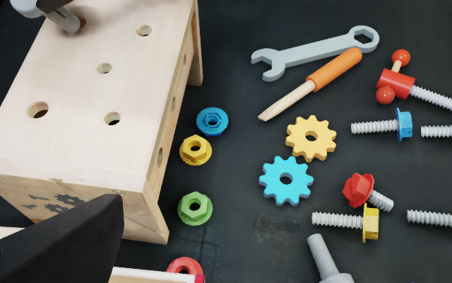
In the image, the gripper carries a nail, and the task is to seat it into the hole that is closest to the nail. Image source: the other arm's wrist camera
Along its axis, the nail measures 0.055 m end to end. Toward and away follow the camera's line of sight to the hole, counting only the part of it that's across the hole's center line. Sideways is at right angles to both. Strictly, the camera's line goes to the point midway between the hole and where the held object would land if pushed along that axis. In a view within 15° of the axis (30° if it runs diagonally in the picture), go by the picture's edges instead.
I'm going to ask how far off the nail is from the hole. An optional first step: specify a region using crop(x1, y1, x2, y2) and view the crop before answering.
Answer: crop(20, 0, 120, 100)
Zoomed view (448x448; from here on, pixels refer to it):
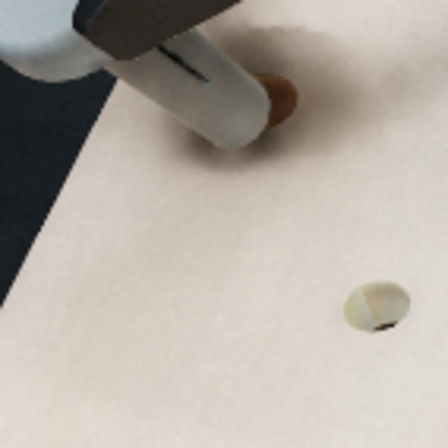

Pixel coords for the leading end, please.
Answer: (238, 114)

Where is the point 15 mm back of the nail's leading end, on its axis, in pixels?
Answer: (188, 76)

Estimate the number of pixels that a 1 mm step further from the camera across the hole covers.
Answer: 3.5

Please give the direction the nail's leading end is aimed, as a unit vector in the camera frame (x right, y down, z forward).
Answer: [0.25, 0.20, 0.95]

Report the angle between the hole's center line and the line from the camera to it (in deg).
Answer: 50

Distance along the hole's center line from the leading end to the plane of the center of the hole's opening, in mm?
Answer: 11.1 mm

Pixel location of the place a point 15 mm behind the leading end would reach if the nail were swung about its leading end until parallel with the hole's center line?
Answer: (211, 52)

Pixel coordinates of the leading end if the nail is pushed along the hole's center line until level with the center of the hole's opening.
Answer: (256, 158)

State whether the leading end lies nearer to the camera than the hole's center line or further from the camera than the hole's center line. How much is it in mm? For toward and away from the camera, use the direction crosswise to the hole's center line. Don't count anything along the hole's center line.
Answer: 14.6 mm nearer

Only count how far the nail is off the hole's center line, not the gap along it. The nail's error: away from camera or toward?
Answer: Toward the camera.

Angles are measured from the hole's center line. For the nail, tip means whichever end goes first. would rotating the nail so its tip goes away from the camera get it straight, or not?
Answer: no

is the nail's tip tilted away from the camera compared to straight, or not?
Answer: yes
